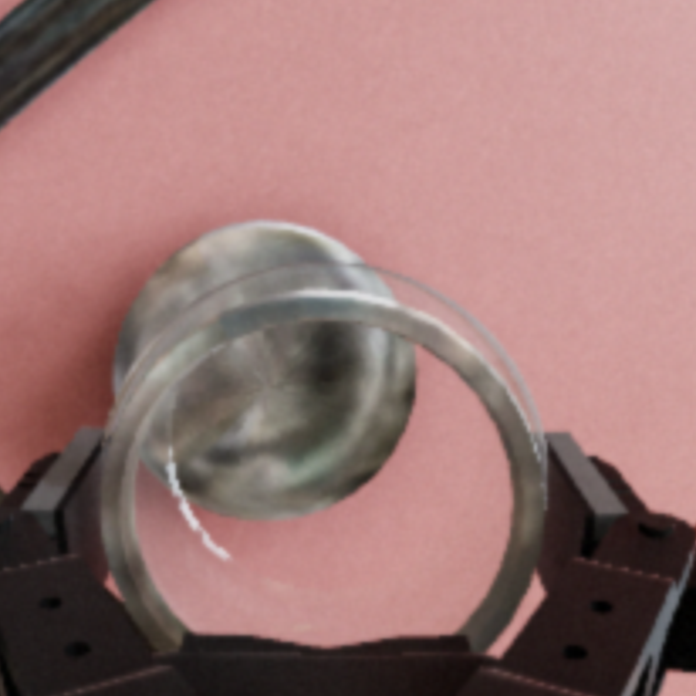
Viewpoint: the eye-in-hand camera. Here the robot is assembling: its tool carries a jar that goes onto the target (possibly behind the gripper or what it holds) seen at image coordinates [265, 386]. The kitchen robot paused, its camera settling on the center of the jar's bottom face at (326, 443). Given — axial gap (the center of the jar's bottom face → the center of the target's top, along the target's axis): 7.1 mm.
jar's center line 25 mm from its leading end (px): (324, 467)
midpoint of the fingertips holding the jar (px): (325, 478)
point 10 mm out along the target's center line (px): (266, 399)
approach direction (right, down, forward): [-0.10, -0.17, 0.98]
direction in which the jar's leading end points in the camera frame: [0.01, -0.02, 1.00]
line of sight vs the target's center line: 16°
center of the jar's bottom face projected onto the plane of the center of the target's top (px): (323, 432)
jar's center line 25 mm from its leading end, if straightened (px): (338, 486)
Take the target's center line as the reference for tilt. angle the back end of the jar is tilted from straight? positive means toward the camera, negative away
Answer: +10°
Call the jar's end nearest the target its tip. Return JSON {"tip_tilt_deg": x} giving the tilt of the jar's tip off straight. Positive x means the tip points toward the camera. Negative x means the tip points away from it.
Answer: {"tip_tilt_deg": -10}
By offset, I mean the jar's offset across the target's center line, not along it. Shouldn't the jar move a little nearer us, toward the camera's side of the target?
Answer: Yes
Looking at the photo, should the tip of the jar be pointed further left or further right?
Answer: It should be pointed further left.
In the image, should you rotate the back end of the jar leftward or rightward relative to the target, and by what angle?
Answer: Rightward, 4°
